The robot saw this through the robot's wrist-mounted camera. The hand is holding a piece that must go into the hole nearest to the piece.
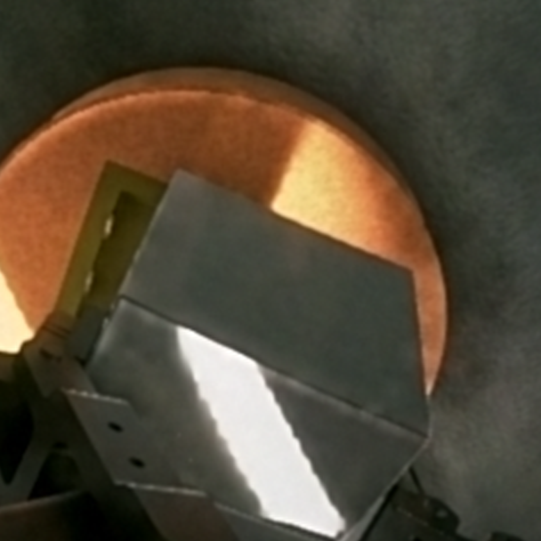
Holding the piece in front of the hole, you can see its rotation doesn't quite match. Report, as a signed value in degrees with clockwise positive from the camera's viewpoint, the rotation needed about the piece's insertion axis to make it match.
-2 degrees
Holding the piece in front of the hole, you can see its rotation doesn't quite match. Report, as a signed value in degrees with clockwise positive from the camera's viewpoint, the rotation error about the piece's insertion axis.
+2 degrees
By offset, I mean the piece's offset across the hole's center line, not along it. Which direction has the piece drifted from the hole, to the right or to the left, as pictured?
It has drifted to the right.
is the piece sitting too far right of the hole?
yes
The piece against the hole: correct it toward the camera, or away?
away
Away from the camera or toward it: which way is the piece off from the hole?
toward
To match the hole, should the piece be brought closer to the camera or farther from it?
Farther
